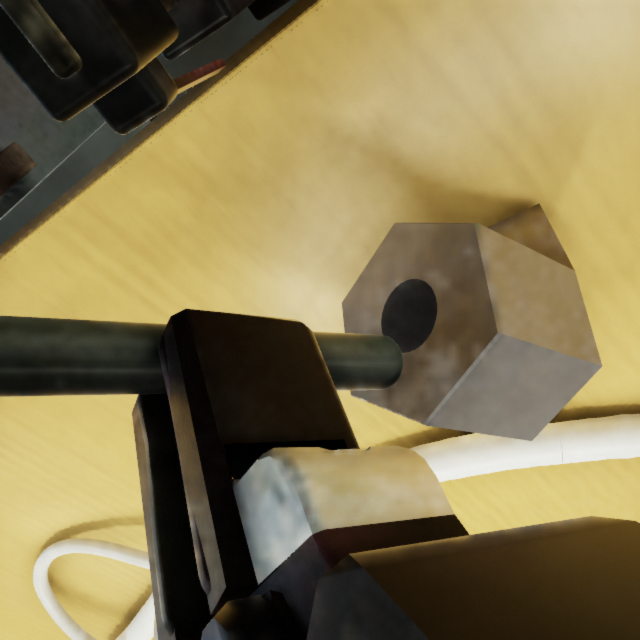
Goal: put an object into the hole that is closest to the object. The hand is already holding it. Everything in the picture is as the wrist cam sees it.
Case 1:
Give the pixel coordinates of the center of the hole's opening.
(407, 315)
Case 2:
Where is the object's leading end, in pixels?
(391, 362)
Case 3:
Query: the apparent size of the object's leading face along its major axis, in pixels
49
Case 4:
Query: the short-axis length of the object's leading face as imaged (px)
33
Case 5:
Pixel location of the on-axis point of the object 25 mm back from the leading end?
(273, 360)
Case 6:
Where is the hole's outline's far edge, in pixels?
(382, 310)
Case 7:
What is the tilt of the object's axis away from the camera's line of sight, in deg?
49
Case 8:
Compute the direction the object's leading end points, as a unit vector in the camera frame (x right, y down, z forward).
[0.83, 0.05, 0.56]
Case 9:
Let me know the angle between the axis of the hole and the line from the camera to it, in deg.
46
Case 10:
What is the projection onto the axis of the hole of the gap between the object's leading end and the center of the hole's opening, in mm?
3.5
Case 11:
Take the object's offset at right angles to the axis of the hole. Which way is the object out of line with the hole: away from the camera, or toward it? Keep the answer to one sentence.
It is out of line toward the camera.
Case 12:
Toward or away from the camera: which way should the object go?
Away from the camera
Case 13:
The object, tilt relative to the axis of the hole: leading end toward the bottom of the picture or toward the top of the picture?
Up
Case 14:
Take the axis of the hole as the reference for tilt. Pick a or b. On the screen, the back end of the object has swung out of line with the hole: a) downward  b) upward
a
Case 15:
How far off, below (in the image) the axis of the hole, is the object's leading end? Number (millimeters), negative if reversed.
+9.4
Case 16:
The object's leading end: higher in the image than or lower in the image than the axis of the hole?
Lower
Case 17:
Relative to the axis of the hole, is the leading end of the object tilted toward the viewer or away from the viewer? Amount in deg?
1 degree toward
